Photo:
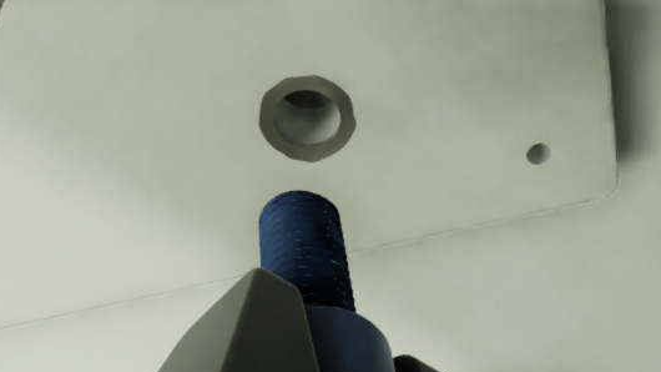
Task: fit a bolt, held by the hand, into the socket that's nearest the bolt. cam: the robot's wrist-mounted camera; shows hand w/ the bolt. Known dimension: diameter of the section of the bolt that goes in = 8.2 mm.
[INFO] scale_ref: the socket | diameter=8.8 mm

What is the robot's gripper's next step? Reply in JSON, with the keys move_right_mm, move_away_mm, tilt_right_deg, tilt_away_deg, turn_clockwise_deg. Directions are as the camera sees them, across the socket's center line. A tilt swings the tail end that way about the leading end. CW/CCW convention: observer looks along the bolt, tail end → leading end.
{"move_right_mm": 0.3, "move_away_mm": 6.7, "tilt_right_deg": -5, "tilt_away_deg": 4, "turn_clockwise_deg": 0}
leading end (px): [299, 221]
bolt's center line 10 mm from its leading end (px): [306, 284]
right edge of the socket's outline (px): [340, 122]
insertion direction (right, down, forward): [-0.05, -0.66, 0.75]

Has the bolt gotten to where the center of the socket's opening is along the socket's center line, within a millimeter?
no
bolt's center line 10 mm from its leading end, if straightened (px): [295, 289]
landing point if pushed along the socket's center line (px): [307, 73]
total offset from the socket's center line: 7 mm
